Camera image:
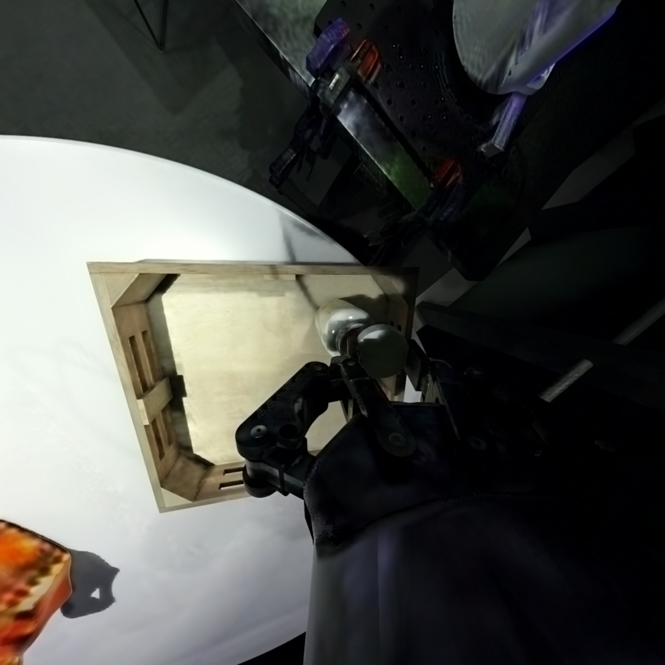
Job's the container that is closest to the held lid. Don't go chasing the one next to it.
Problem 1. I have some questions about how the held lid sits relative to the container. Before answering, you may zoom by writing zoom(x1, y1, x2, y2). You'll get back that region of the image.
zoom(320, 310, 420, 410)
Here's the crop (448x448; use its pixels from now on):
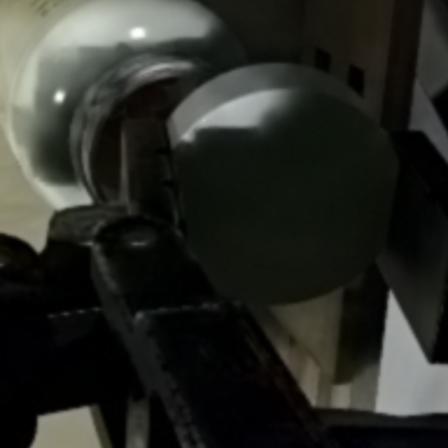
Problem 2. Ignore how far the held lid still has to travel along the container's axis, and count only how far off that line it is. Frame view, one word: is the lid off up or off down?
up
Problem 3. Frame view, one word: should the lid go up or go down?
down
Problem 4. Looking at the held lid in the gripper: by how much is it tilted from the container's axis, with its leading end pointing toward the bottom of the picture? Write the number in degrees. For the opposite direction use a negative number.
-5
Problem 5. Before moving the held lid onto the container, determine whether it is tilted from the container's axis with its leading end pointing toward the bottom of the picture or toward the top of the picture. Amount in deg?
up, 5°
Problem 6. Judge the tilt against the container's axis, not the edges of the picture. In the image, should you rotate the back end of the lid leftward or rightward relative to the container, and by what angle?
Rightward, 13°
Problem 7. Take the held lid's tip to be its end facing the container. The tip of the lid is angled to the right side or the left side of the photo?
It is angled to the right side.
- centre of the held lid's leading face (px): (267, 172)
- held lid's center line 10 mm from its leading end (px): (277, 199)
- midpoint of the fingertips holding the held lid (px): (265, 177)
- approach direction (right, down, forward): [-0.20, -0.28, 0.94]
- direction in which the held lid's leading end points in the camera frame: [0.03, -0.37, 0.93]
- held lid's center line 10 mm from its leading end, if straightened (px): (292, 193)
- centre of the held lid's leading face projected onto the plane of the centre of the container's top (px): (211, 123)
